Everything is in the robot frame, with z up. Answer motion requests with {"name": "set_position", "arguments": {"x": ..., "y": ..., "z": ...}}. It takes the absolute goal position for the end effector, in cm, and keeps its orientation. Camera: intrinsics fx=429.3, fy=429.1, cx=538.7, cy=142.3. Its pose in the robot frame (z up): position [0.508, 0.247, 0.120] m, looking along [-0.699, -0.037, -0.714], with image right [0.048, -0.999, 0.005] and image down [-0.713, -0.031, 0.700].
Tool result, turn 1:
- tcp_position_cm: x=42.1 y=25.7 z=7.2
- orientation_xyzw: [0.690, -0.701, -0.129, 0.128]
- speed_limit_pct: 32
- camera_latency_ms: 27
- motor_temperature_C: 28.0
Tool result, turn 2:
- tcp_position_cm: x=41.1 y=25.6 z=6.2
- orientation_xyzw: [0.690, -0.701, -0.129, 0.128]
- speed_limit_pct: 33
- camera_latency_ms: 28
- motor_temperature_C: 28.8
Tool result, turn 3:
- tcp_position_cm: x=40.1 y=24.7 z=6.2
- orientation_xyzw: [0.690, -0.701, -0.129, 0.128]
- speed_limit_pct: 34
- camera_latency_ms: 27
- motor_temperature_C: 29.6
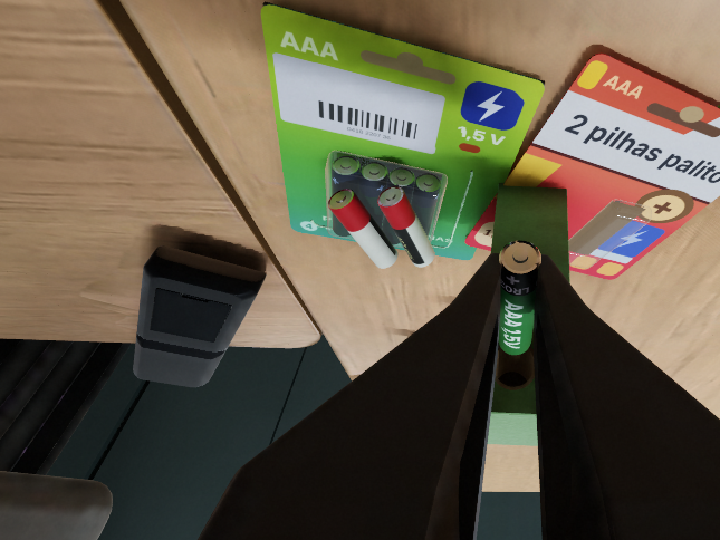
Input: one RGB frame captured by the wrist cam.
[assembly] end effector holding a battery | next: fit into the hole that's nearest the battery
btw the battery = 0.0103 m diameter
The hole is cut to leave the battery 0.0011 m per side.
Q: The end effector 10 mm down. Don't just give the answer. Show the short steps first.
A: Now at x=40.1 y=24.7 z=6.2
Move by x=0.0 y=0.0 z=-1.0
x: 40.1 + 0.0 = 40.1
y: 24.7 + 0.0 = 24.7
z: 6.2 - 1.0 = 5.2
So: {"name": "set_position", "arguments": {"x": 40.1, "y": 24.7, "z": 5.2}}
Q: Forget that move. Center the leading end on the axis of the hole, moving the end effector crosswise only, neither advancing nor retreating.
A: {"name": "set_position", "arguments": {"x": 40.1, "y": 24.7, "z": 6.8}}
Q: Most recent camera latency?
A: 27 ms
